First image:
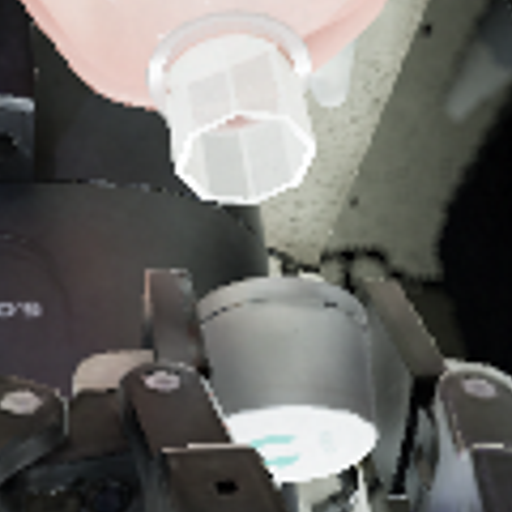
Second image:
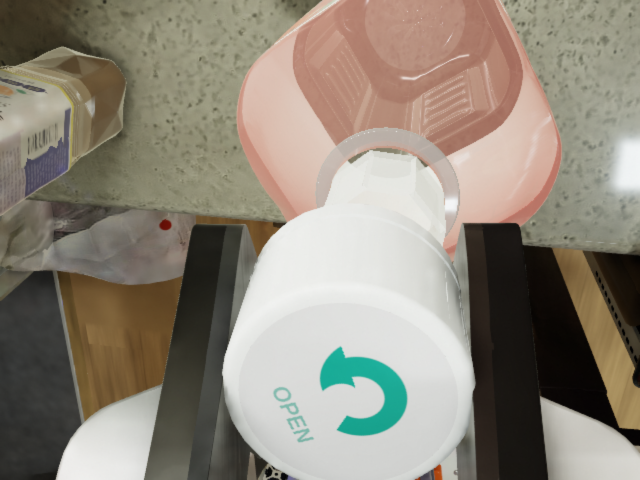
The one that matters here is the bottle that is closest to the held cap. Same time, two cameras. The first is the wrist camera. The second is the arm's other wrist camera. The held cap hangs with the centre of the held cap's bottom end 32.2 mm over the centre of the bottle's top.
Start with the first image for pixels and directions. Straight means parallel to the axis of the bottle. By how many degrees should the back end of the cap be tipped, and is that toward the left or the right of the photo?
4°, toward the right.
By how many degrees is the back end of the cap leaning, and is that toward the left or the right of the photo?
4°, toward the left.
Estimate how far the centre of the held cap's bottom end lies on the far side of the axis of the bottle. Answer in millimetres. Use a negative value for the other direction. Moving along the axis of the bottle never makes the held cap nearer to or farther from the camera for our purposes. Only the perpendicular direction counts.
7.0
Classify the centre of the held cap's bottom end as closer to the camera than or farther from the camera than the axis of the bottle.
Farther
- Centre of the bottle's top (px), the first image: (245, 159)
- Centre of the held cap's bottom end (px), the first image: (275, 325)
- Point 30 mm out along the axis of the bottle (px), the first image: (270, 292)
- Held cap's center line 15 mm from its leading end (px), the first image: (281, 404)
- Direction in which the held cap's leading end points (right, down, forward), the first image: [0.01, -0.85, 0.52]
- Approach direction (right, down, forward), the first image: [-0.06, -0.83, 0.55]
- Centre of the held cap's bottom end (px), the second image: (354, 300)
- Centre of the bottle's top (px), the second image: (380, 243)
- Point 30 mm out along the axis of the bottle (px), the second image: (366, 330)
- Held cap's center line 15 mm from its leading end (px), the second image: (349, 359)
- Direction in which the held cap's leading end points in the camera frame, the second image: [0.09, -0.42, 0.90]
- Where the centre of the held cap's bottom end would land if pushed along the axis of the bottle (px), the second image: (372, 212)
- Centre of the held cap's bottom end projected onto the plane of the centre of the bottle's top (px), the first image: (249, 183)
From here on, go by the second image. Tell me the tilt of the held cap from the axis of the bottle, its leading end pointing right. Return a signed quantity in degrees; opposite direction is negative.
-3
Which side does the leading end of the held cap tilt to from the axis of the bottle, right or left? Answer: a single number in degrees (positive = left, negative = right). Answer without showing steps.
3
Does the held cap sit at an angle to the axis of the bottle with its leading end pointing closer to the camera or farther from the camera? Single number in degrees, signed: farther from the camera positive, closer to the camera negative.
2
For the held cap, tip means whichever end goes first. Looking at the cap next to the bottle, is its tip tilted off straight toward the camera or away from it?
Its tip is tilted off away from the camera.
